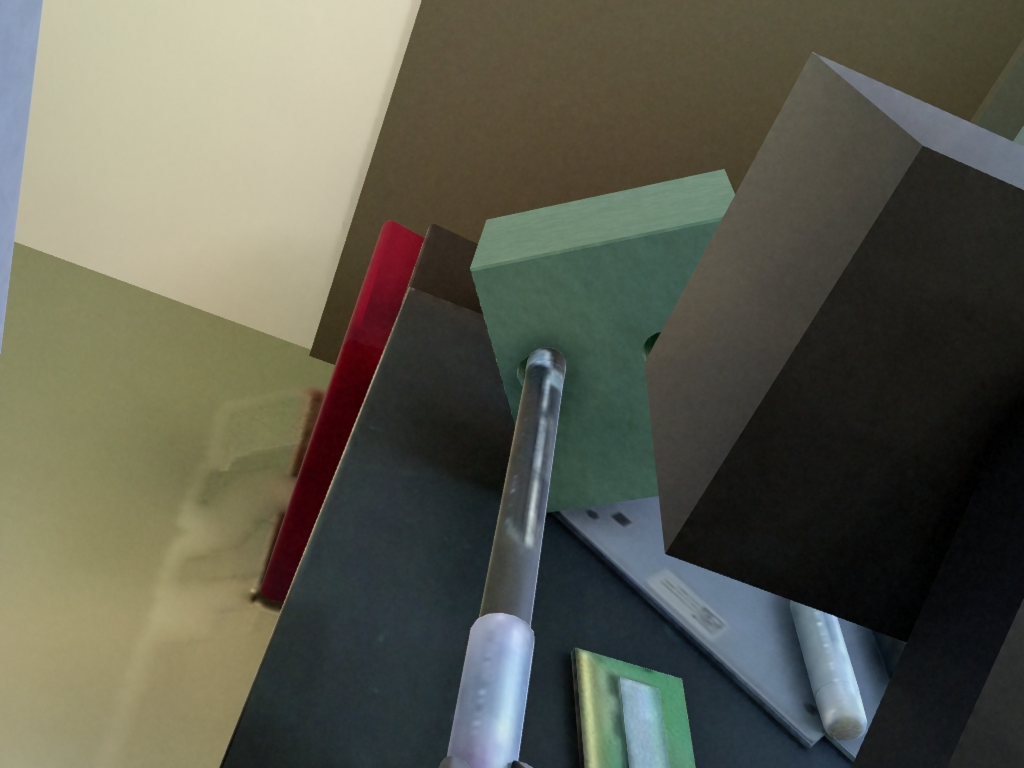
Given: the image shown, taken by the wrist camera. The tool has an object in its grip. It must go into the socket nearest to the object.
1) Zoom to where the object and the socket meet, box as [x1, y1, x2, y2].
[450, 310, 610, 470]
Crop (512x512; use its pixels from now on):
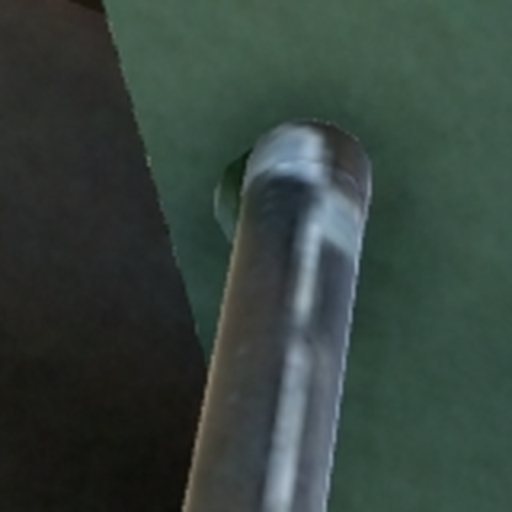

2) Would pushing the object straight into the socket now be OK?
Not yet. Swing the object's back end 8.2° toward the viewer, pivoting on its leading end. Shift the object 2 mm to the left and 6 mm away from the viewer. Then guide it straight in.

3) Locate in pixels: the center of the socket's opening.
[284, 205]

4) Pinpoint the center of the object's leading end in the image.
[310, 166]

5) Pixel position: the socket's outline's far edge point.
[277, 266]

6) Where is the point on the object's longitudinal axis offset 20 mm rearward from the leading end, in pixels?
[288, 304]

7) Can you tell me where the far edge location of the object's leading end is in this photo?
[304, 216]

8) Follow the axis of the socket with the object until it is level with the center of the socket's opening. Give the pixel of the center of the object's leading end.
[312, 149]

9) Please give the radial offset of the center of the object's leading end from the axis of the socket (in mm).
6 mm
